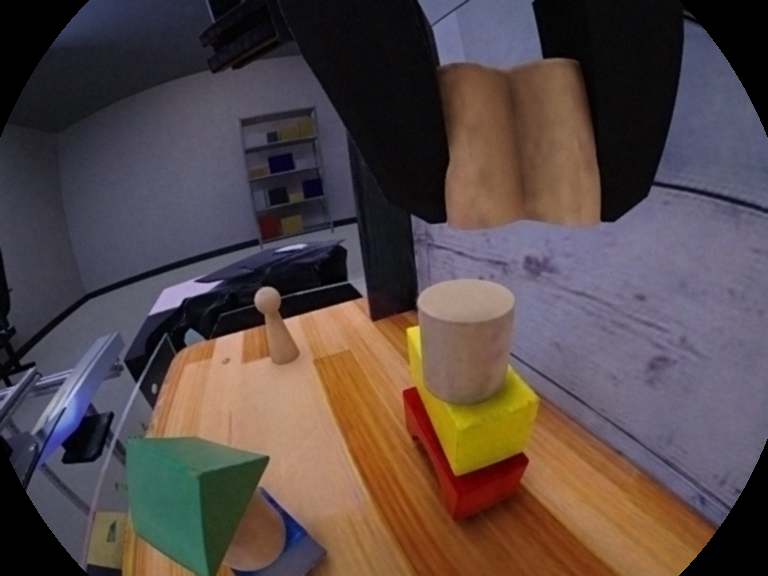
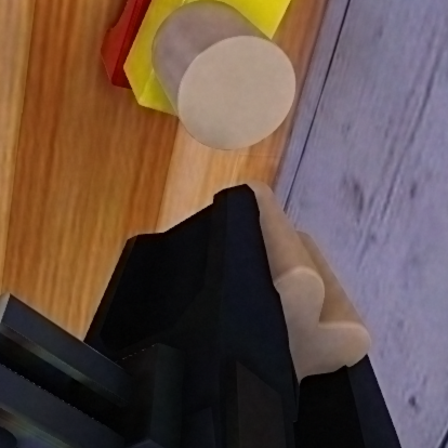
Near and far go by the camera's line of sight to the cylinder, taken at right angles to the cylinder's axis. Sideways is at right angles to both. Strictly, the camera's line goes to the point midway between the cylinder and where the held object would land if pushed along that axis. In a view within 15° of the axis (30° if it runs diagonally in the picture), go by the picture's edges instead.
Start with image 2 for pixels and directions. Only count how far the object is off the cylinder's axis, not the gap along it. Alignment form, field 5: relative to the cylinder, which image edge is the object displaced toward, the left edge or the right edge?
Left edge

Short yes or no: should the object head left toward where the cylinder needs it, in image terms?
No

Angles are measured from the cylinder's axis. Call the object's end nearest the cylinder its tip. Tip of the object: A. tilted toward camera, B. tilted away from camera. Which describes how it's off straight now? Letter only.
B

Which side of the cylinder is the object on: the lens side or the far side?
the far side

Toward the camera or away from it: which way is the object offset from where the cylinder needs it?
Away

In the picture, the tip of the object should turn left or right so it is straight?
left

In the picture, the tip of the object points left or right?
right
